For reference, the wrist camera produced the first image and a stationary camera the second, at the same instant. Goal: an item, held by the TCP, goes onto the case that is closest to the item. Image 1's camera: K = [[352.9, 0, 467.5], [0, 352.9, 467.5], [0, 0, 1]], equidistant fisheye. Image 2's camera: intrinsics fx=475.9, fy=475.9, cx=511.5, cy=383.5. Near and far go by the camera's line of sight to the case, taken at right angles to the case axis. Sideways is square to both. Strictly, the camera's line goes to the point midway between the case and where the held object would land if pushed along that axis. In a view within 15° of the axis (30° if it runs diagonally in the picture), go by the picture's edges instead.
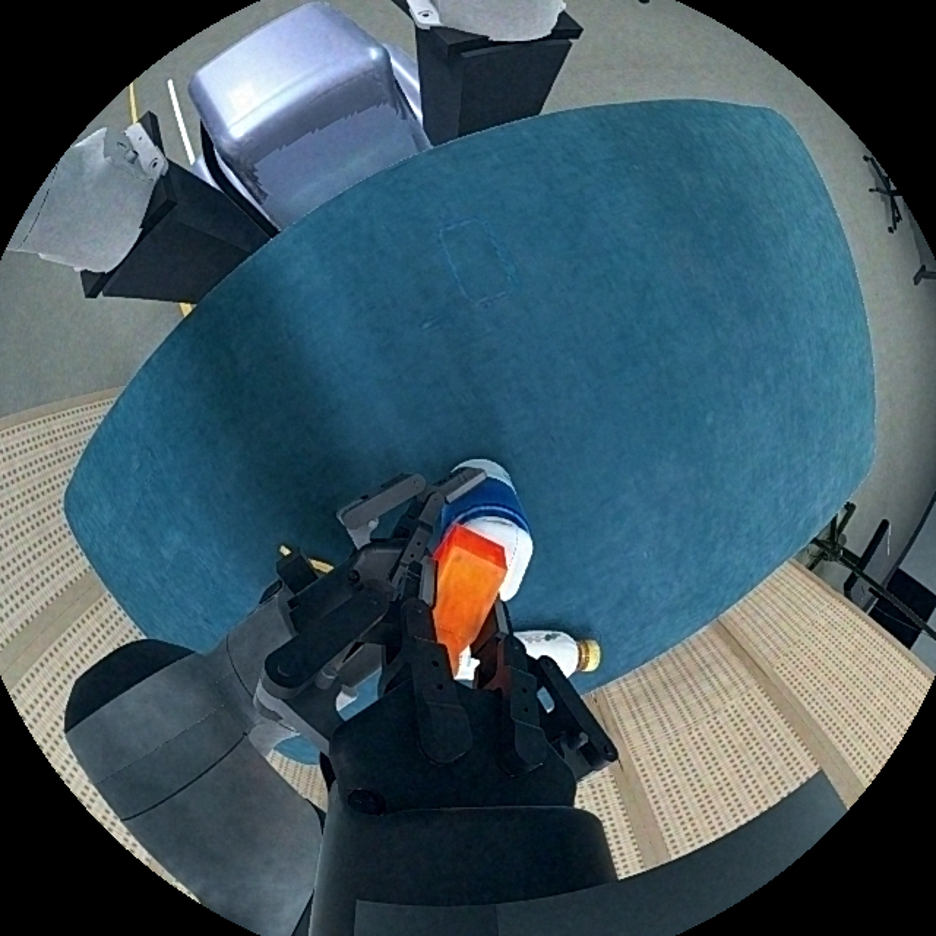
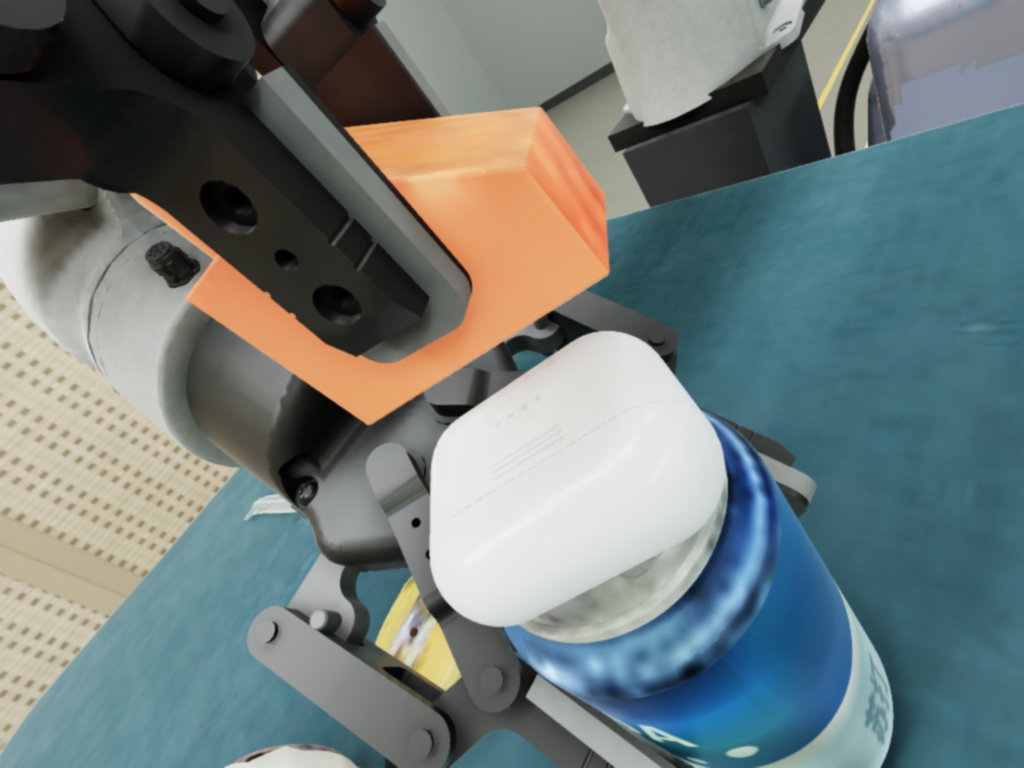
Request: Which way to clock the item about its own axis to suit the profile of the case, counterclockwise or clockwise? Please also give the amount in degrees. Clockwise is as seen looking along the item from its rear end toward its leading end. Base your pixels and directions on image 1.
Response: Counterclockwise, 16.9 deg
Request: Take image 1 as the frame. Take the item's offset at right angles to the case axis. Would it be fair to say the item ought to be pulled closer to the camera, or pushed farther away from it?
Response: pushed
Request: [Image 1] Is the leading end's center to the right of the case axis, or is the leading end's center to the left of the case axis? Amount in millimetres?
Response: Left, 23.3 mm
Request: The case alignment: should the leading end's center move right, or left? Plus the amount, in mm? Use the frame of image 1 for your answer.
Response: Right, 23.3 mm
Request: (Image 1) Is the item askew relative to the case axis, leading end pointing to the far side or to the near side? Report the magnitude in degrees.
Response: Near side, 4.5 deg
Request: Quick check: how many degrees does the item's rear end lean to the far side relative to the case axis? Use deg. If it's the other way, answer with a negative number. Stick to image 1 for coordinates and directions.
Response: +4.5
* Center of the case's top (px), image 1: (492, 572)
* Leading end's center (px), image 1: (451, 574)
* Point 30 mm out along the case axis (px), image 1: (499, 605)
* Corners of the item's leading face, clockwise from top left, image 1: (456, 522), (504, 546), (447, 615), (403, 596)
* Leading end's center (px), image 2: (480, 317)
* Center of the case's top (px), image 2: (522, 432)
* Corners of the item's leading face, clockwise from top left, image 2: (406, 342), (606, 194), (611, 274), (368, 427)
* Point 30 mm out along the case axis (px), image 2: (400, 309)
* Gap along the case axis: 10.7 mm
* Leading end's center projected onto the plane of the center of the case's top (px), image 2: (511, 352)
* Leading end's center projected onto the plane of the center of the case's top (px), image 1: (450, 563)
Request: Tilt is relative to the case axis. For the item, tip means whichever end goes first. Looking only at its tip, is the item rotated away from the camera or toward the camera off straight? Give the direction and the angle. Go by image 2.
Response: Toward the camera, 3.4°
